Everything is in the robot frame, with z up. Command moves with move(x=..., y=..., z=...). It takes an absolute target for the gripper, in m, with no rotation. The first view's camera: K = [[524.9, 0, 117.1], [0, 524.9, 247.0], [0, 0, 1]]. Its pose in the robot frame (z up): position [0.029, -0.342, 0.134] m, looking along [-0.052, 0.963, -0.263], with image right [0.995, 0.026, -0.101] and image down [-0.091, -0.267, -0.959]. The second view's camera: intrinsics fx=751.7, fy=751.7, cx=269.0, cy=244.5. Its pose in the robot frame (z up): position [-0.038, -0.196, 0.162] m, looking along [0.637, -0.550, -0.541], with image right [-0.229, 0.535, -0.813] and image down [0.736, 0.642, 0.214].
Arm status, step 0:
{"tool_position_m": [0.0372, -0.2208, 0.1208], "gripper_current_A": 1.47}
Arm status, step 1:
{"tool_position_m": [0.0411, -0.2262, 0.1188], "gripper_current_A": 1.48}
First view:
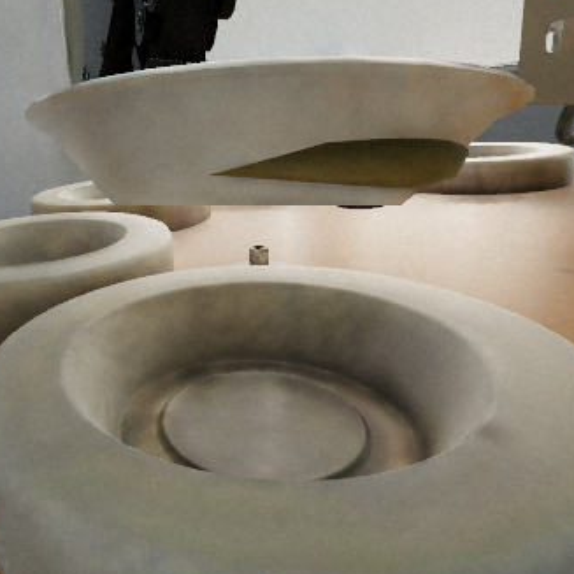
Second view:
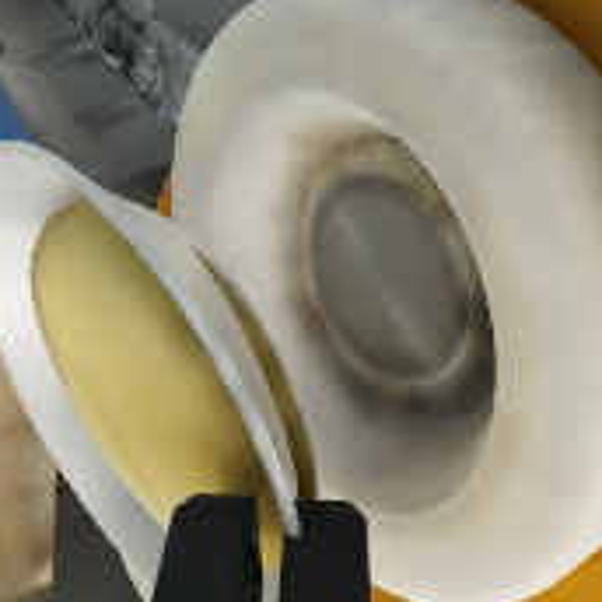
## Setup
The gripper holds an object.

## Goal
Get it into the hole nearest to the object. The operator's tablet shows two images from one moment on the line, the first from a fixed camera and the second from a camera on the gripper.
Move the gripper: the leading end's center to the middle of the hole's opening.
move(x=0.0416, y=-0.2269, z=0.0923)
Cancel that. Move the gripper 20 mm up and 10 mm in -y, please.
move(x=0.0411, y=-0.2362, z=0.1388)
